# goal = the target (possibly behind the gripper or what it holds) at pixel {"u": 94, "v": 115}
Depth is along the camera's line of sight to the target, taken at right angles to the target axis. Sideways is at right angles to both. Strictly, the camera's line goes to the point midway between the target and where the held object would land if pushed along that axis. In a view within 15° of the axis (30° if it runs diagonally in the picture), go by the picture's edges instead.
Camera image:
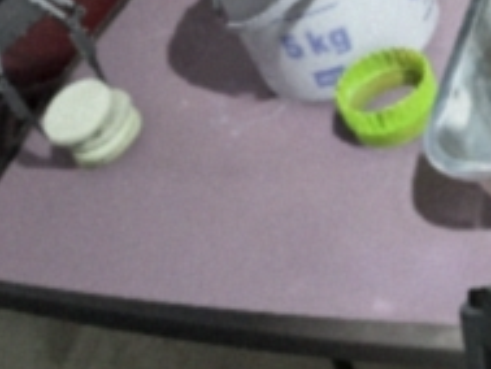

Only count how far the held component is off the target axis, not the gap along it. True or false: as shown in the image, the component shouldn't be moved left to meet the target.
True

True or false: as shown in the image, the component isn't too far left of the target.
False

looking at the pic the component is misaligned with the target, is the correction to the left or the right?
to the right

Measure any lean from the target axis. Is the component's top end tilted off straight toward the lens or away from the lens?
Toward the lens, 9 degrees.
